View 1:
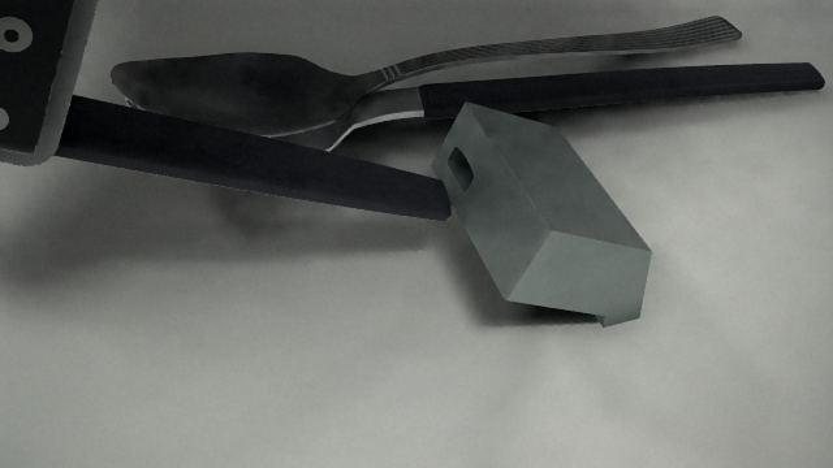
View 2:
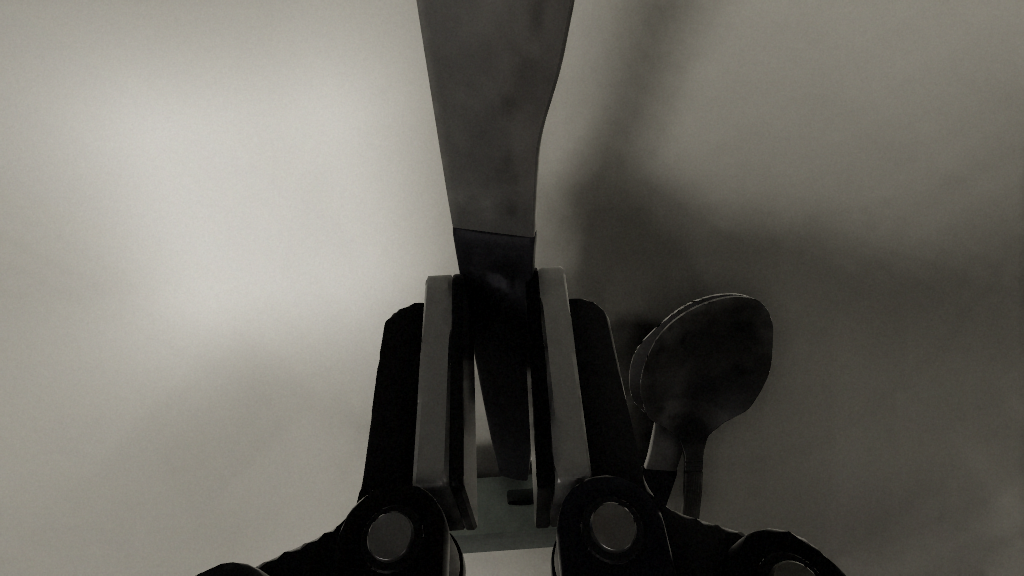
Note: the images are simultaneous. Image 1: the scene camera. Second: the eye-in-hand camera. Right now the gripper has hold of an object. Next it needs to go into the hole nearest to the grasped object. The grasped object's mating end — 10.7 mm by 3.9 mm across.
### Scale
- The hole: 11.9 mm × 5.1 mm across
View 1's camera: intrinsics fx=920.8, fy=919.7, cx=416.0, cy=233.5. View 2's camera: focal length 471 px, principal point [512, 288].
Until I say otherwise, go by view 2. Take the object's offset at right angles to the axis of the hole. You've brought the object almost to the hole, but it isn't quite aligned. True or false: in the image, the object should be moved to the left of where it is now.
False
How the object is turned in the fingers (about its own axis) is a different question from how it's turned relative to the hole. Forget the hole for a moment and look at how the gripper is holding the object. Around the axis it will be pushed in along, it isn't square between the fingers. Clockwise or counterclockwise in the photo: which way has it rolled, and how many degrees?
clockwise, 15 degrees
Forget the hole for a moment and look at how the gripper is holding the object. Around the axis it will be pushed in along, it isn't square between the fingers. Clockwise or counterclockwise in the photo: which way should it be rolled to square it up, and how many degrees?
counterclockwise, 15 degrees
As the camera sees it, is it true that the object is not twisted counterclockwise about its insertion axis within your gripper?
Yes
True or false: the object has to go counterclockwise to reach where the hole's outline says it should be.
True.
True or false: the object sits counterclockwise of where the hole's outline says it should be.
False.
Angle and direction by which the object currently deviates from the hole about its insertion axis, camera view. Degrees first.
16° clockwise
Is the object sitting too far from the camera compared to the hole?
Yes
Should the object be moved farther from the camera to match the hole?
No
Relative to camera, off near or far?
Far
